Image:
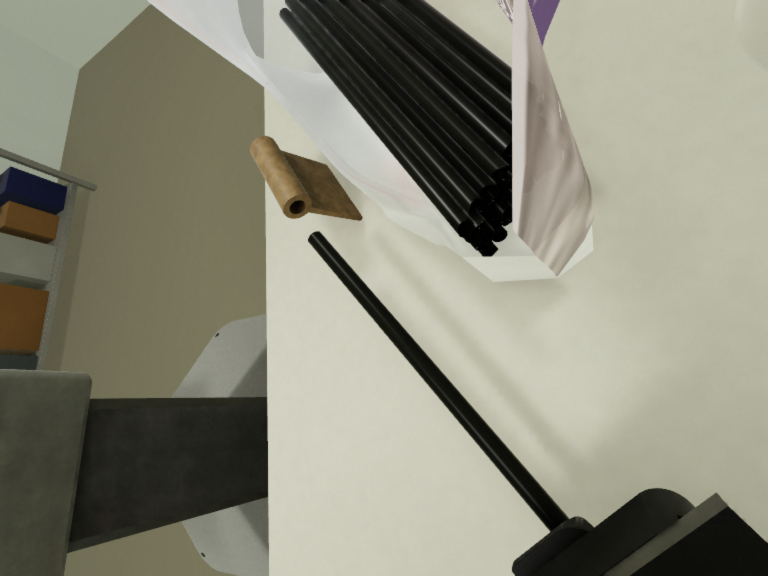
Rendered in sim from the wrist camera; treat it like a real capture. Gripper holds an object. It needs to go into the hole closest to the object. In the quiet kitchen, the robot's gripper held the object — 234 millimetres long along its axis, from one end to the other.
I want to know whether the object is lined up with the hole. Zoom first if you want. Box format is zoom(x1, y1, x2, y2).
zoom(250, 170, 370, 290)
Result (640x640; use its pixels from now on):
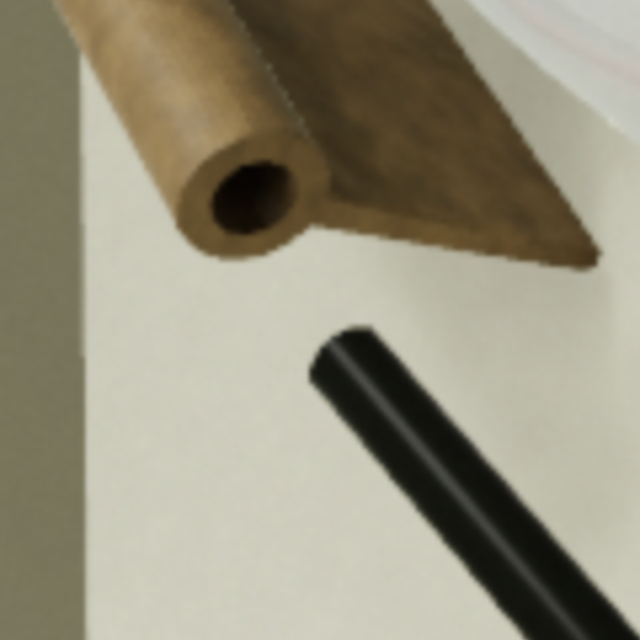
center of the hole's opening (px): (254, 198)
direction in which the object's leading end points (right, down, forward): [-0.60, -0.67, 0.44]
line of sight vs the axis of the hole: 45 degrees
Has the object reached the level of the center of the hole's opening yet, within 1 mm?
no
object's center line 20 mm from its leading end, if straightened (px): (424, 495)
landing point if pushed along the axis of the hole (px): (259, 209)
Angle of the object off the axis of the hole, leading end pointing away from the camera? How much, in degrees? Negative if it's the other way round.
-2
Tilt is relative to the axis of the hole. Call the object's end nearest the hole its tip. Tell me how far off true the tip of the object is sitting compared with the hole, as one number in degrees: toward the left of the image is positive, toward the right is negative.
8°
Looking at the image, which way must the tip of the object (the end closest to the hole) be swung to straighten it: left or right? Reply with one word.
right
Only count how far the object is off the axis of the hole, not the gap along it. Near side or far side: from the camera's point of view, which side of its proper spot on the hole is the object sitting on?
Far side
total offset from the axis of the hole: 1.8 mm
